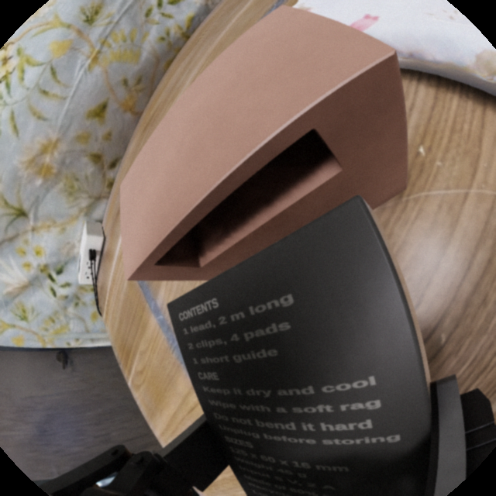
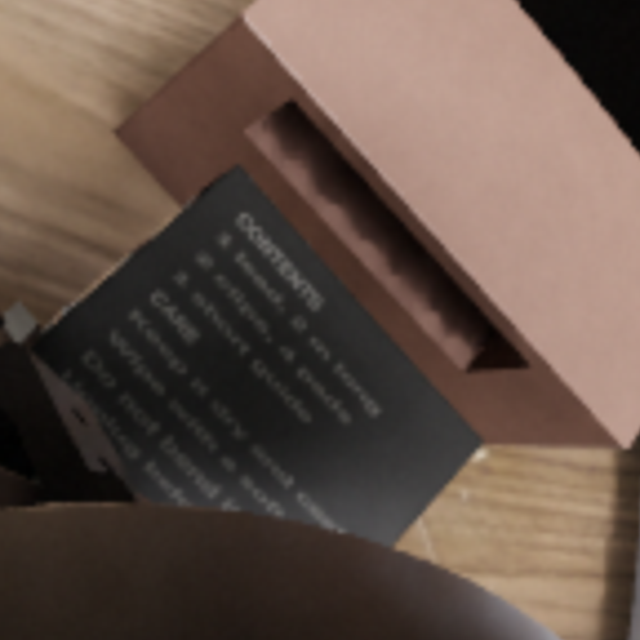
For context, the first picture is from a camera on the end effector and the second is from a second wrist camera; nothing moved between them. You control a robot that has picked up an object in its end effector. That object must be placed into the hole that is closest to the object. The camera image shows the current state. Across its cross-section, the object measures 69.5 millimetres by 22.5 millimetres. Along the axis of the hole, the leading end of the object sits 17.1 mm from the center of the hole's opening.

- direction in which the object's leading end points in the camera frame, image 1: [-0.32, -0.91, 0.28]
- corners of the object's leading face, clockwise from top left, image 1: [165, 303], [358, 192], [375, 212], [212, 295]
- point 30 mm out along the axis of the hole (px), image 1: [270, 310]
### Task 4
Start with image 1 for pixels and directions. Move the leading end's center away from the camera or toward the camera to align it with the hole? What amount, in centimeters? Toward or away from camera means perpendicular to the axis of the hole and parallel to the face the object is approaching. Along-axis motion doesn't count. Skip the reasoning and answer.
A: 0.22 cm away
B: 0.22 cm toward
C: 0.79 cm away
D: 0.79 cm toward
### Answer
A
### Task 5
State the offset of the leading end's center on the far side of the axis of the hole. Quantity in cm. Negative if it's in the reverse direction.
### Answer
-0.22
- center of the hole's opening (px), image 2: [386, 248]
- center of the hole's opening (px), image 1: [237, 220]
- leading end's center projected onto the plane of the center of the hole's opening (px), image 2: [395, 251]
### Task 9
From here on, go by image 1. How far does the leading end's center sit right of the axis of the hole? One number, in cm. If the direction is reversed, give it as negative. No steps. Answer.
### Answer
-0.01
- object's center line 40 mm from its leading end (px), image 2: [192, 461]
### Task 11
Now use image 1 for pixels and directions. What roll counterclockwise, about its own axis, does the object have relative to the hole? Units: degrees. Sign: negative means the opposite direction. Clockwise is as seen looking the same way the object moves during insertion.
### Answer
3
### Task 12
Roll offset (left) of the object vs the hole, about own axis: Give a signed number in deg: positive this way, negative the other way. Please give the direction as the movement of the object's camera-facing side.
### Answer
3
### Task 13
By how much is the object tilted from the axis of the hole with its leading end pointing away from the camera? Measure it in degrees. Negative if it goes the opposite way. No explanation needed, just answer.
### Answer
-5
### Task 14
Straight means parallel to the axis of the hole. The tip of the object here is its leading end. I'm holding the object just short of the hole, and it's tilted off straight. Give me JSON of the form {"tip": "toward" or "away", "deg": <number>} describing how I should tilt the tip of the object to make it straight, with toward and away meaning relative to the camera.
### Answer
{"tip": "away", "deg": 5}
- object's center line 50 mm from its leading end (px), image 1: [309, 422]
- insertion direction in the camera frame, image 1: [-0.32, -0.88, 0.35]
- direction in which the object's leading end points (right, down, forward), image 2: [0.67, -0.58, 0.46]
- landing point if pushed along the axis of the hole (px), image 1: [236, 217]
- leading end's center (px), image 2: [342, 313]
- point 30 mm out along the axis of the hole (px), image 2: [291, 358]
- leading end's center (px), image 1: [254, 267]
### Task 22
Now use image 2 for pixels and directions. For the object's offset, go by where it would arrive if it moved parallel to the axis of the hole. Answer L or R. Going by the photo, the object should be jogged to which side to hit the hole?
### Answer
L
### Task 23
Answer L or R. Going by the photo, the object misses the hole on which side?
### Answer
R
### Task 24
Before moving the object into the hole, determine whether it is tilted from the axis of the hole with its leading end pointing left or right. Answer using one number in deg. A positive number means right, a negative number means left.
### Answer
4
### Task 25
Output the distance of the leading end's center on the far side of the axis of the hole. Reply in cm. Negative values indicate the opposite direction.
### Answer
-0.15
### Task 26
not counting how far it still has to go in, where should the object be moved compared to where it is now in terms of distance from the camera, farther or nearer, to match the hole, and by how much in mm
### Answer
farther, 1.5 mm
